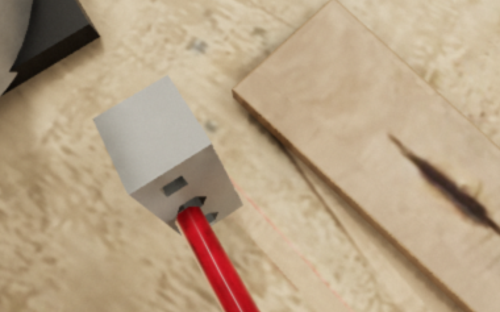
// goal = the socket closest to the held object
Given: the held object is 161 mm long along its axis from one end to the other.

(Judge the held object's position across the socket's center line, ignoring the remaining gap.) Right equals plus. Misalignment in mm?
-2.7 mm
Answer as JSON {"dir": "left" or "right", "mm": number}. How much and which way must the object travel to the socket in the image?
{"dir": "right", "mm": 2.7}
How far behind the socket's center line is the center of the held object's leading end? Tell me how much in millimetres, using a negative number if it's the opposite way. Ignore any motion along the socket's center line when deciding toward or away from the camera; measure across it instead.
1.5
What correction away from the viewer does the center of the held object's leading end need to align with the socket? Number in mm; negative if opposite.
-1.5
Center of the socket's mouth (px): [191, 205]
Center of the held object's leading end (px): [186, 212]
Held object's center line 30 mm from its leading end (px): [230, 292]
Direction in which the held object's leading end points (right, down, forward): [-0.51, -0.71, 0.48]
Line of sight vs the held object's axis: 69°
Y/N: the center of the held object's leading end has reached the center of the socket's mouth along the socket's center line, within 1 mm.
Yes
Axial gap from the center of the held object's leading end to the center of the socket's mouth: 0.4 mm
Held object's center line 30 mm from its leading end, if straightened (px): [229, 293]
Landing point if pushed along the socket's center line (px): [185, 211]
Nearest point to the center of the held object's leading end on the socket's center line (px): [192, 206]
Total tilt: 1°
